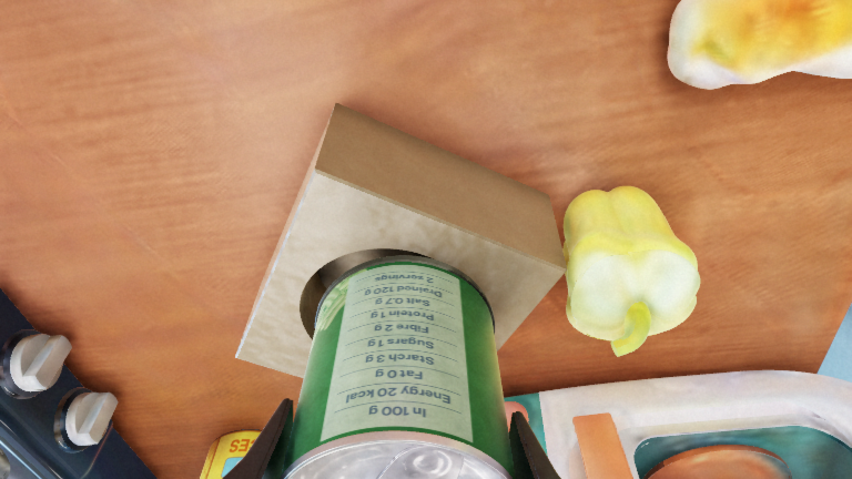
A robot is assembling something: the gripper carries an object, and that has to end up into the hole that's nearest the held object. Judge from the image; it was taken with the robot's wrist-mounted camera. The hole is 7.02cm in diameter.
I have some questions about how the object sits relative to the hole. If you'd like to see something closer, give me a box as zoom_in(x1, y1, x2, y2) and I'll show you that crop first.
zoom_in(210, 59, 630, 479)
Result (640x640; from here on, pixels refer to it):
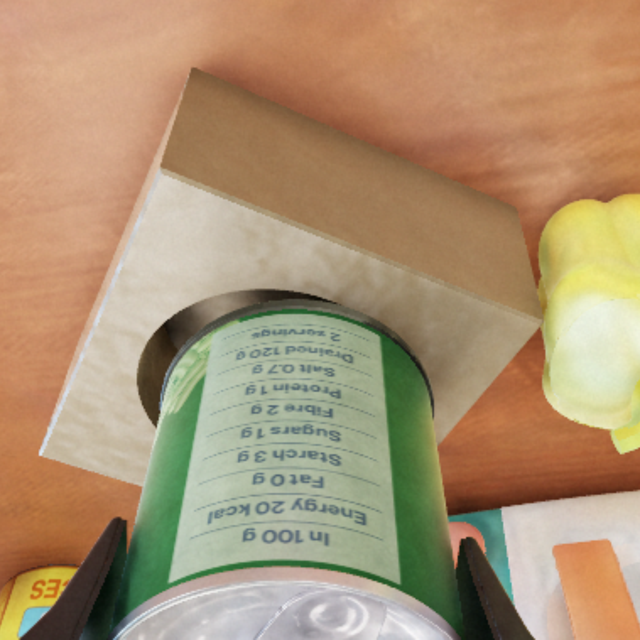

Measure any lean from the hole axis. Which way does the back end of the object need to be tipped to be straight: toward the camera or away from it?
The back end needs to be tipped away from the camera.

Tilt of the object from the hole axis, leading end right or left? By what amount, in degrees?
1 degree left
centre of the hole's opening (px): [273, 393]
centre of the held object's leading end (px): [297, 410]
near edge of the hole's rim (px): [281, 289]
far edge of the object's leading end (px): [288, 506]
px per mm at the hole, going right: 3.9
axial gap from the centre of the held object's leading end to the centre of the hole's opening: 5 mm
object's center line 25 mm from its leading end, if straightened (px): [292, 491]
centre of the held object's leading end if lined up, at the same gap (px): [272, 409]
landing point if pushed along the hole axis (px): [298, 395]
